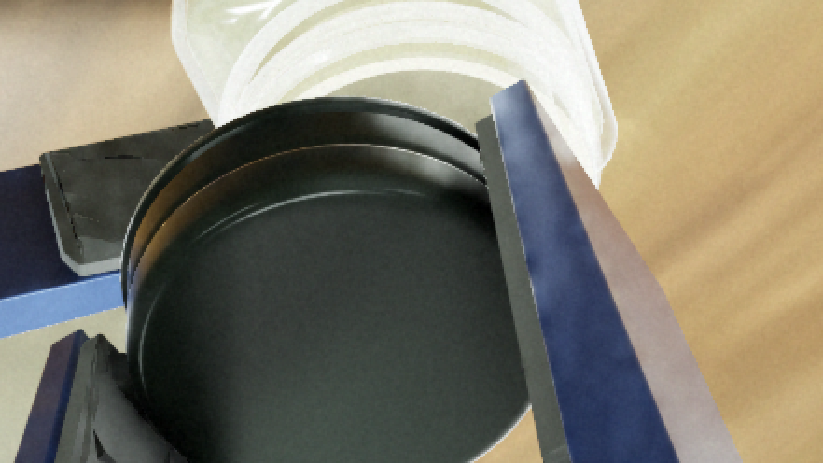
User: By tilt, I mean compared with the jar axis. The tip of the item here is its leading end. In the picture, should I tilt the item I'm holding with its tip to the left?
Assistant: No
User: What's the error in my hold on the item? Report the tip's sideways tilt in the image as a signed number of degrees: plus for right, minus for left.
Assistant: -2°
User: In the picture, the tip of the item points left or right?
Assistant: left
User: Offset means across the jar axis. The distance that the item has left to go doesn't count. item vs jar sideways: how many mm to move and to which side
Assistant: 8.7 mm, right
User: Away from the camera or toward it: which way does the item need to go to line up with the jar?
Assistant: toward
